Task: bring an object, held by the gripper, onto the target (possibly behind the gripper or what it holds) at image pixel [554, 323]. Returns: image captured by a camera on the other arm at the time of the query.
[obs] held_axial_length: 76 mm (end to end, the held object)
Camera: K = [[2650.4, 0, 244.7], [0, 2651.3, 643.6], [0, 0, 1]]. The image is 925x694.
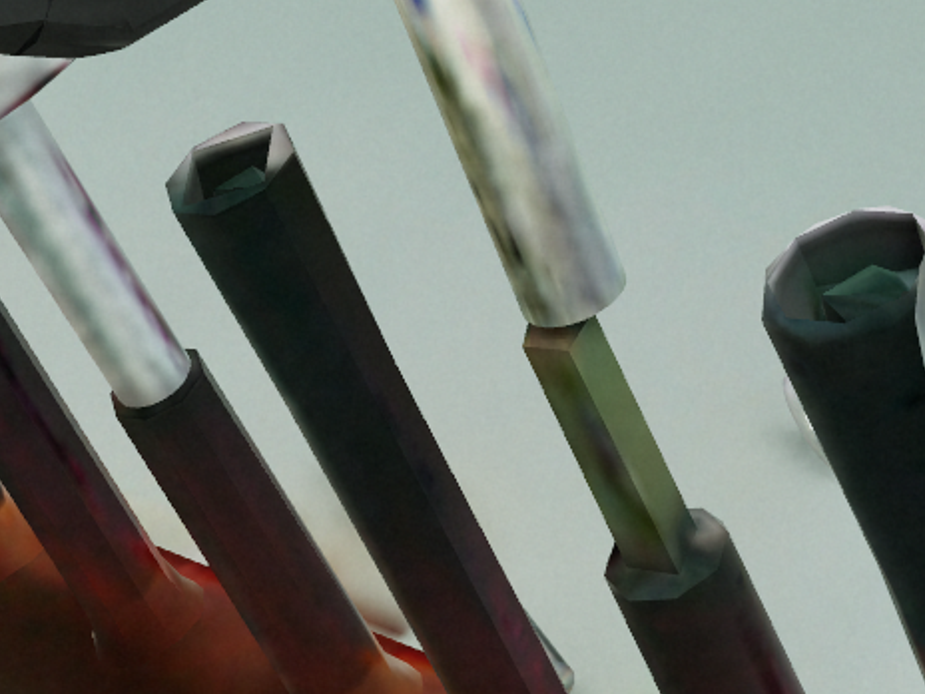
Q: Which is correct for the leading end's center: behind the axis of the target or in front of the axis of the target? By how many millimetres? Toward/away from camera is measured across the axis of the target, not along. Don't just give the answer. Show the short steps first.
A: Leading end at (574, 294), target at (554, 323)
Gap along the axis ≈ 1.1 mm
Pushed straight on, it lands at (577, 301)
Its miss has a component of 9.1 px away from the viewer
Scale that way ≈ 5.32 px/mm
Offset = 9.1 / 5.32 = 1.7 mm
Answer: 1.7 mm behind

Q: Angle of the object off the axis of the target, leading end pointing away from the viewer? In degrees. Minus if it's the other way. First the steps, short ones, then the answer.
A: If it were straight, the object would be seen about 53° from end-on
It's seen about 60° from end-on
Its rear end leans 60 - 53 = 7° away from the viewer, so its leading end points toward the viewer
Answer: -7

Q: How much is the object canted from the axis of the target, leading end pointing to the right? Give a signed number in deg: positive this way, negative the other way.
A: -3

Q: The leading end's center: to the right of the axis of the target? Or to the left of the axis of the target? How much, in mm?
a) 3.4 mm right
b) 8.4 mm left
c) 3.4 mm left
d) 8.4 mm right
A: a

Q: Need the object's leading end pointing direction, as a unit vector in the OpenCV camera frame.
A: [0.39, 0.74, 0.55]

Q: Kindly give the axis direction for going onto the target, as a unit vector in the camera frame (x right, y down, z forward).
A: [0.42, 0.64, 0.64]

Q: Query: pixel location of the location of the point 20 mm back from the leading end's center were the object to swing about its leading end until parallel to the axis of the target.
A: (510, 160)
